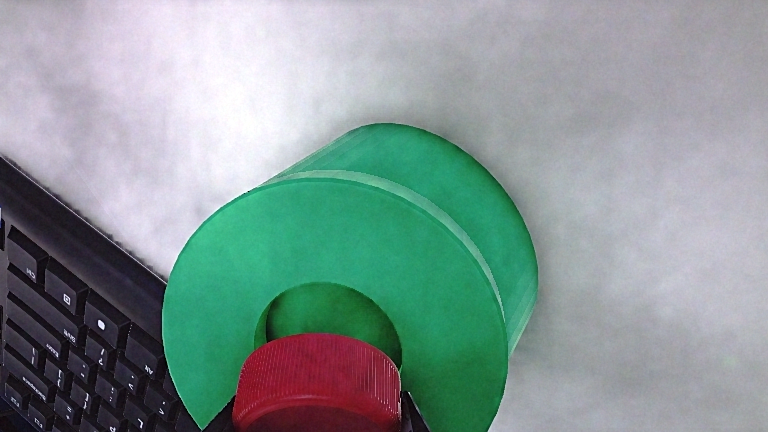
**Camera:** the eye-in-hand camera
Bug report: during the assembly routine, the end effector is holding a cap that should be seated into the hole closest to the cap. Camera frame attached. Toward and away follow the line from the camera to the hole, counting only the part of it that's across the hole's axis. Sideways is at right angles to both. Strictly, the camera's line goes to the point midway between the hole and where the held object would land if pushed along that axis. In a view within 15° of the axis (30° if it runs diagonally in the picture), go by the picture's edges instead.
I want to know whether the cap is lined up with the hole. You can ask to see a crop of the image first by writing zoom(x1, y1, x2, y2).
zoom(230, 122, 540, 432)
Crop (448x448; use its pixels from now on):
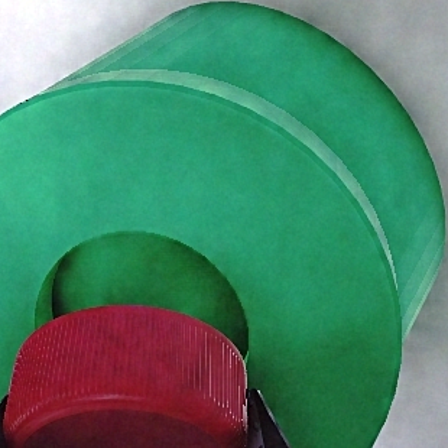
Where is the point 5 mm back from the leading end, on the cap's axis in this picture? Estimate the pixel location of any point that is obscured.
(128, 411)
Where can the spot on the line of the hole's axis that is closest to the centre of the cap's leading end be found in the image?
(113, 385)
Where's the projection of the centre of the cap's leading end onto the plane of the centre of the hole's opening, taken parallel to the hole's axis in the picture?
(156, 326)
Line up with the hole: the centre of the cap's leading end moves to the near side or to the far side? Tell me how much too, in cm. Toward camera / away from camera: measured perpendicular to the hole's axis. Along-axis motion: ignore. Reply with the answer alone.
far side, 0.25 cm
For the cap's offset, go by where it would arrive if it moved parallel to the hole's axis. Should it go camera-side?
No.
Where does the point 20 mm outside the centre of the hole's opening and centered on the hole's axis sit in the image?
(100, 409)
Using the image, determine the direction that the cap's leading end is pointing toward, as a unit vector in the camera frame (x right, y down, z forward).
[-0.01, -0.64, 0.77]
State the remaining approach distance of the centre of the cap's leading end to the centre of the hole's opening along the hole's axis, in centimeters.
1.44 cm
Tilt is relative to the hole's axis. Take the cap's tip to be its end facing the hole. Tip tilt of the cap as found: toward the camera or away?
As found, the tip is tilted 20.2° toward the camera.
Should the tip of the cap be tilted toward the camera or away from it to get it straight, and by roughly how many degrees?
Away from the camera, 20.2°
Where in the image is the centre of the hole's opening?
(139, 334)
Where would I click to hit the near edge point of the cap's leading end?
(180, 312)
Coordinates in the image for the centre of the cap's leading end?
(131, 377)
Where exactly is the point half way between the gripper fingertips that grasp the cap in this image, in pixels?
(133, 419)
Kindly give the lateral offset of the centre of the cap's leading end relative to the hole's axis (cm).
0.30 cm
